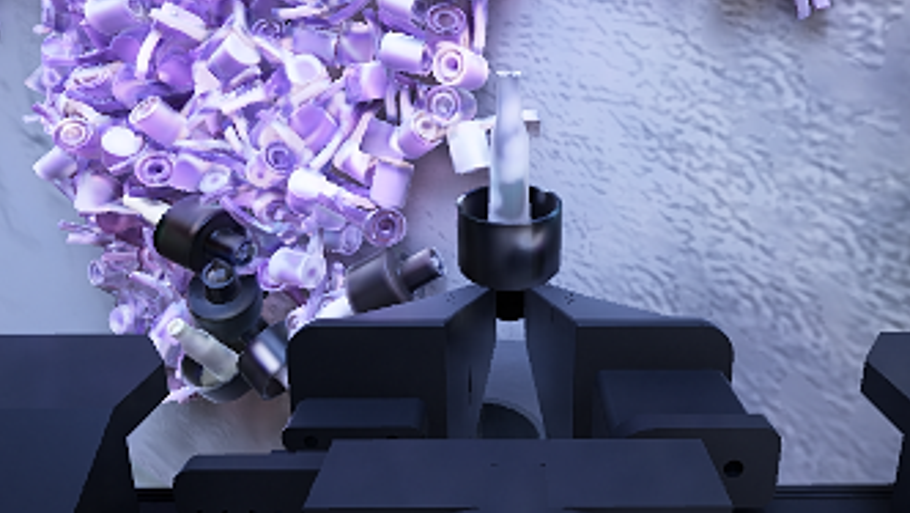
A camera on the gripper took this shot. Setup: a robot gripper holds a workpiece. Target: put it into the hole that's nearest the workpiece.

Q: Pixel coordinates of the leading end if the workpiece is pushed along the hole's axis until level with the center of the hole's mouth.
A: [499, 402]
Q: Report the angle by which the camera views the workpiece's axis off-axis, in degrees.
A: 56
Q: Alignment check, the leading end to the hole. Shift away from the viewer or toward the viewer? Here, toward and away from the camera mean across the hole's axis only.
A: Toward
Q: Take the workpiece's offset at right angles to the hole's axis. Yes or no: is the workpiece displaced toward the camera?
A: No
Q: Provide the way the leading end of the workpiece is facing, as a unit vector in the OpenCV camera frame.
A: [0.00, 0.96, 0.29]
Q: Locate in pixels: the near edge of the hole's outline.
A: [478, 471]
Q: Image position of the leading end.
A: [509, 308]
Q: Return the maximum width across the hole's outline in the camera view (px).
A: 113
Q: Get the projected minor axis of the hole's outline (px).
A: 69
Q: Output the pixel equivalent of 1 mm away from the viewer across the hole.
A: 2.2
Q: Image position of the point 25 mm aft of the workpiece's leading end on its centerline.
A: [509, 234]
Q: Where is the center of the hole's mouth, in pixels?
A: [483, 433]
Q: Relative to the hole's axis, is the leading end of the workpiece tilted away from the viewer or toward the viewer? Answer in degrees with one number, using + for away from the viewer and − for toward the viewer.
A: 14
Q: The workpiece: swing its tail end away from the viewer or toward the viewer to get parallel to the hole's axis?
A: Away
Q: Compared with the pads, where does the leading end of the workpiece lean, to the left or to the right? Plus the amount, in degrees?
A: 0°
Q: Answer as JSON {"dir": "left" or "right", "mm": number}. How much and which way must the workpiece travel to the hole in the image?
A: {"dir": "left", "mm": 4}
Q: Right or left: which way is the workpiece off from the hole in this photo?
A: It's off to the right.
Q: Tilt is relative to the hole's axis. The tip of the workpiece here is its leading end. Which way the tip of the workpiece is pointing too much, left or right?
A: It points too much to the right.
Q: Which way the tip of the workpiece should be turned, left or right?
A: It should be turned to the left.
